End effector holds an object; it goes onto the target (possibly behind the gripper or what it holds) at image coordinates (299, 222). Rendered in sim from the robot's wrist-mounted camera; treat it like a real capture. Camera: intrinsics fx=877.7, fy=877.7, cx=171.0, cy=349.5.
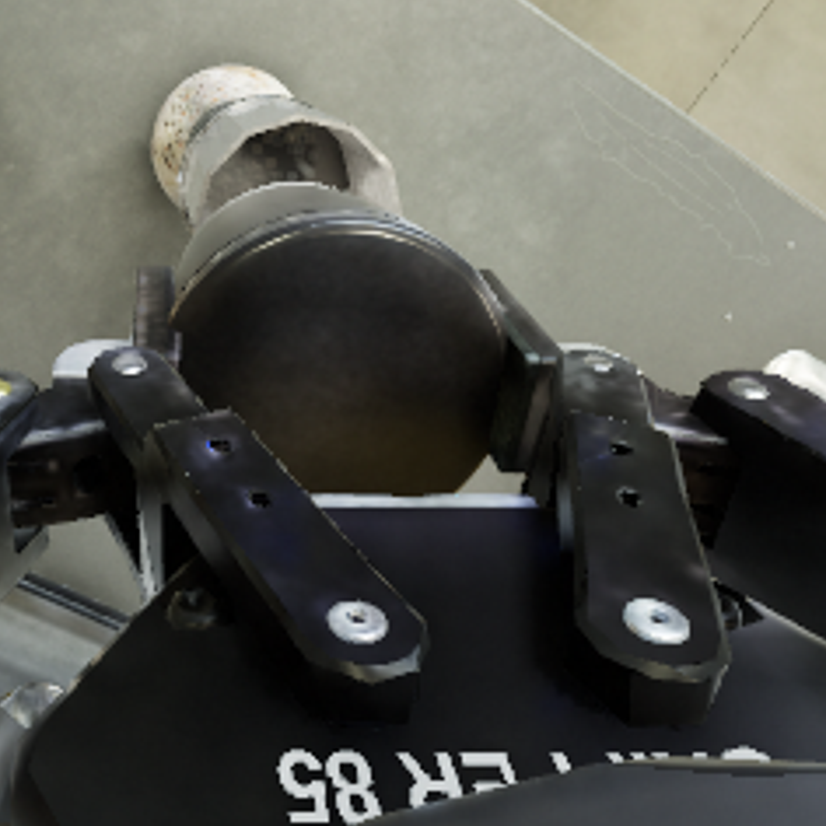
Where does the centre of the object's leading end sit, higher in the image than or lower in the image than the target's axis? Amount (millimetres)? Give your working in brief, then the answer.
Leading end at (288, 296), target at (299, 222)
Gap along the axis ≈ 21.1 mm
Pushed straight on, it lands at (273, 271)
Its miss has a component of 49.3 px toward the bottom of the picture
Scale that way ≈ 4.13 px/mm
Offset = 49.3 / 4.13 = 11.9 mm
So: 11.9 mm lower
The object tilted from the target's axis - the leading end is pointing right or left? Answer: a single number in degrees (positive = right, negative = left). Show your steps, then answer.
Leading end at (288, 296)
50 mm back along its center line: (329, 394)
If it were straight, that would be at (341, 383)
The difference has a component of 10.8 px left
At about 6.04 px/mm, that's 10.8 / 6.04 = 1.8 mm
Its rear end leans asin(1.8 / 50) = 2° that way, so its leading end points right
So: 2
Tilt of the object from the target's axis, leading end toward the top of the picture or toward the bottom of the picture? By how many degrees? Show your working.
Leading end at (288, 296)
50 mm back along its center line: (329, 394)
If it were straight, that would be at (341, 383)
The difference has a component of 10.1 px toward the bottom of the picture
At about 5.64 px/mm, that's 10.1 / 5.64 = 1.8 mm
Its rear end leans asin(1.8 / 50) = 2° that way, so its leading end points toward the top of the picture
So: 2° up
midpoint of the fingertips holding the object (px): (304, 307)
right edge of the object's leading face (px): (404, 296)
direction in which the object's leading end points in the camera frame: [-0.01, -0.38, 0.93]
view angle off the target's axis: 16°
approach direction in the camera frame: [-0.05, -0.34, 0.94]
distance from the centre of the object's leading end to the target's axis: 13.2 mm
